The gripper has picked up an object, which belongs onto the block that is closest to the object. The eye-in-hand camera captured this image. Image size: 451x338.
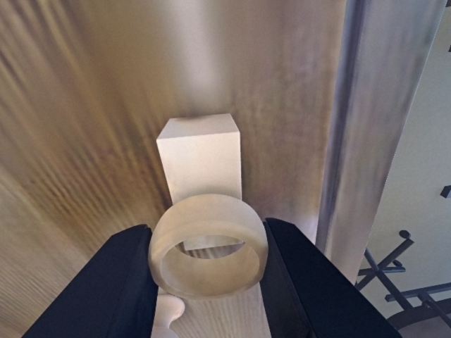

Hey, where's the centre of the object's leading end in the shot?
(210, 233)
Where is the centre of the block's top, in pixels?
(208, 202)
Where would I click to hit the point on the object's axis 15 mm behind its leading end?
(210, 268)
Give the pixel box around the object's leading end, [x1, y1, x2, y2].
[157, 191, 260, 264]
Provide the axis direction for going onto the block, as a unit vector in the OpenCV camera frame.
[-0.10, -0.49, 0.87]
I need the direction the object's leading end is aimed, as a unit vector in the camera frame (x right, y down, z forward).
[-0.08, -0.49, 0.87]
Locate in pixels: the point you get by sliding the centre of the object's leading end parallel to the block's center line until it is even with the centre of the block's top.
(209, 215)
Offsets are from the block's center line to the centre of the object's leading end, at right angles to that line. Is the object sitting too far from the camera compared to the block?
Yes
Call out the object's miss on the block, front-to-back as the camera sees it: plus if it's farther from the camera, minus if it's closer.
+8 mm
